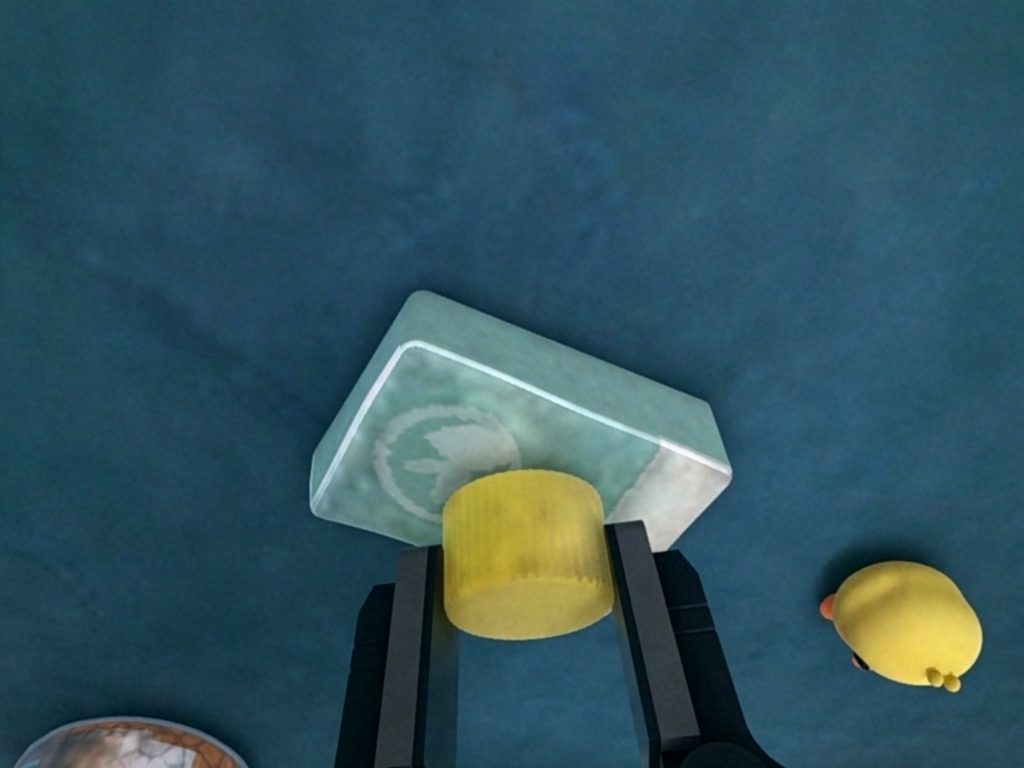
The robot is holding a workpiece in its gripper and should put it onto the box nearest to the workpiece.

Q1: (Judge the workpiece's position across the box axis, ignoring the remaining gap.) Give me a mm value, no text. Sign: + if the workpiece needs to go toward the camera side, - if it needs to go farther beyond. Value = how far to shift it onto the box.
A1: -4.1

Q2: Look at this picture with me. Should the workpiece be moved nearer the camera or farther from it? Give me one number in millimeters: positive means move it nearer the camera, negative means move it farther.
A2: -4.1 mm

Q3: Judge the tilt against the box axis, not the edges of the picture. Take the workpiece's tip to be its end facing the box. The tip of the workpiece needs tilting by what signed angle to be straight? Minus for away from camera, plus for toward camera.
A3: -17.5°
